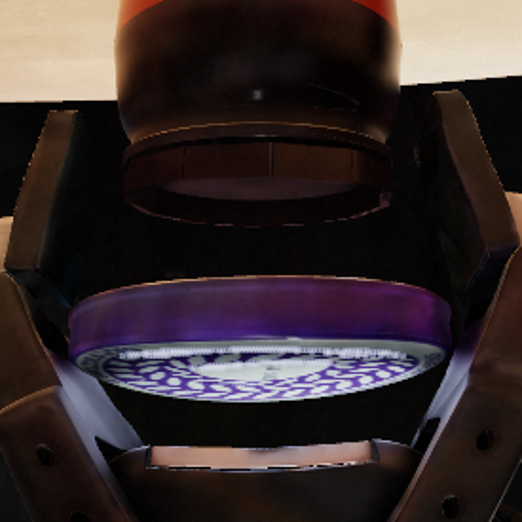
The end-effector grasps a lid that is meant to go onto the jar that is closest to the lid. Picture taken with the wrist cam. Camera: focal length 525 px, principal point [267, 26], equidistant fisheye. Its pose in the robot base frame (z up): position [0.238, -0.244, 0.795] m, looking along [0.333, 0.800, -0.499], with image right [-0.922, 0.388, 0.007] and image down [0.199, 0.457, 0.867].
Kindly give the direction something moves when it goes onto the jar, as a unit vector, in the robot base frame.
[0.00, 0.00, -1.00]
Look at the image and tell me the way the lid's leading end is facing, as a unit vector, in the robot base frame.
[0.14, 0.28, -0.95]
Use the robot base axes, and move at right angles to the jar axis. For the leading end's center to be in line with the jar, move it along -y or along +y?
+y
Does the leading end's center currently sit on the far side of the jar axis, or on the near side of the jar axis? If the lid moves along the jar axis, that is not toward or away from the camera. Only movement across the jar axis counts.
Near side
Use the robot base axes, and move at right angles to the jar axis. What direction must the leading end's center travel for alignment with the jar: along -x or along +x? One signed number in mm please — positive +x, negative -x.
7.7
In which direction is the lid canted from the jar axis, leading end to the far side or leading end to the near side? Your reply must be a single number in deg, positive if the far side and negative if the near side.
18
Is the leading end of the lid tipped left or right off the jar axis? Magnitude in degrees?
Left, 1 degree
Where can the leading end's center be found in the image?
[260, 338]
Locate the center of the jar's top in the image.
[259, 208]
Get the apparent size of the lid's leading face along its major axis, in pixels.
381 px
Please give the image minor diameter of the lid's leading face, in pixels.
96 px
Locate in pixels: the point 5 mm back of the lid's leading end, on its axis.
[260, 364]
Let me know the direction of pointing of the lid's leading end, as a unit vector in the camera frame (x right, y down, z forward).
[-0.03, -0.67, 0.74]
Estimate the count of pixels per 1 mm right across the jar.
4.5
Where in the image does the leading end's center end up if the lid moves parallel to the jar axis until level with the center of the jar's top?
[259, 191]
